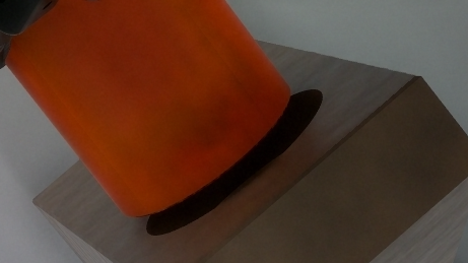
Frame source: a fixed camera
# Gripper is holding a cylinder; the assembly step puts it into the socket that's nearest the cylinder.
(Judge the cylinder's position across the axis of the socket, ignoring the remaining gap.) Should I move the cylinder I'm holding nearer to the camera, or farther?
I should move it nearer.
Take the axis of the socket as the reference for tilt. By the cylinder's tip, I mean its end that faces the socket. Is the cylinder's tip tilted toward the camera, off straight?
No.
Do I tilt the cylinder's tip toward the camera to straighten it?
Yes.
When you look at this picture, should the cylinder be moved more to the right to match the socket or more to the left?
right
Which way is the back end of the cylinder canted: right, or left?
It's canted right.
